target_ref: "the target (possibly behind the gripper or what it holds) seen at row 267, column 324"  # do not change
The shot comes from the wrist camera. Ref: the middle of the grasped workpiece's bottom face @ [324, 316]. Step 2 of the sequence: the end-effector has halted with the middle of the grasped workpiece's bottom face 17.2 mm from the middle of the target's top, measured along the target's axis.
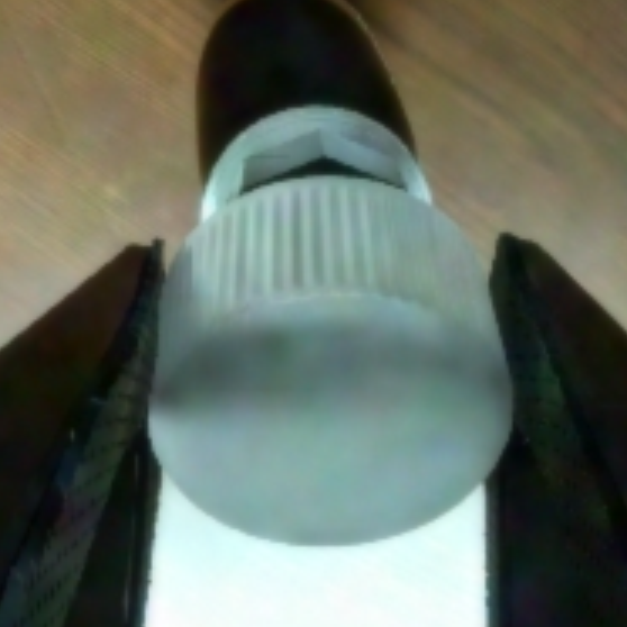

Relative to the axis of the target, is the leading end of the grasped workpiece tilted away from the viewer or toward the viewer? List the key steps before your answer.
If it were straight, the grasped workpiece would be seen about 24° from end-on
It's seen about 38° from end-on
Its rear end leans 38 - 24 = 14° away from the viewer, so its leading end points toward the viewer
Answer: Toward
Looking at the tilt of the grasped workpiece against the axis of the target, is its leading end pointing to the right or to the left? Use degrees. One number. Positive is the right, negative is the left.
2
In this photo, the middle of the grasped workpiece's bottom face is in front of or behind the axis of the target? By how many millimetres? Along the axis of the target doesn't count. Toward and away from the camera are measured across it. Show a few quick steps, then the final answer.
Leading end at [324, 316], target at [324, 267]
Gap along the axis ≈ 17.2 mm
Pushed straight on, it lands at [317, 254]
Its miss has a component of 14.0 px toward the viewer
Scale that way ≈ 8.5 px/mm
Offset = 14.0 / 8.5 = 1.6 mm
Answer: 1.6 mm in front
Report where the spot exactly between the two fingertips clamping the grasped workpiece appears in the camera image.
[326, 312]
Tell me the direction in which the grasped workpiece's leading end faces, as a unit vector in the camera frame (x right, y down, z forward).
[-0.02, -0.40, 0.92]
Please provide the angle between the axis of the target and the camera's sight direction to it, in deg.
21
